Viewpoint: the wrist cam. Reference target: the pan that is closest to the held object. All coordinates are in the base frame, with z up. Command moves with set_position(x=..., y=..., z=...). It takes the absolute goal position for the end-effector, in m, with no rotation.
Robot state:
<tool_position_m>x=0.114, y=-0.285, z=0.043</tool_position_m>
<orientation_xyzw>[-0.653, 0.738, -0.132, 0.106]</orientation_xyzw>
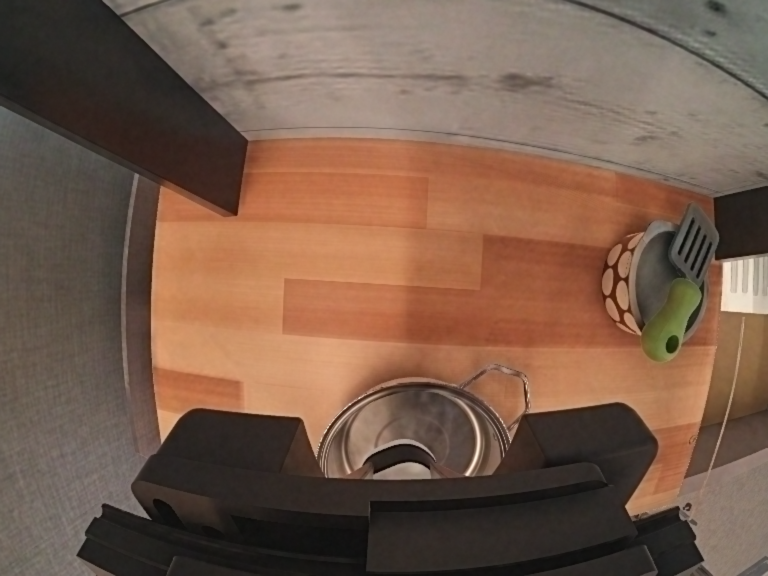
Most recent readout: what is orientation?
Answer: [-0.653, 0.738, -0.132, 0.106]
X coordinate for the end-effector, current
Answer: 0.114 m
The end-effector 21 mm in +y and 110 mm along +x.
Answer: set_position(x=0.224, y=-0.264, z=0.043)
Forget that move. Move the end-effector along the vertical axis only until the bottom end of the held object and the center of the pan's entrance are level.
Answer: set_position(x=0.114, y=-0.285, z=0.041)
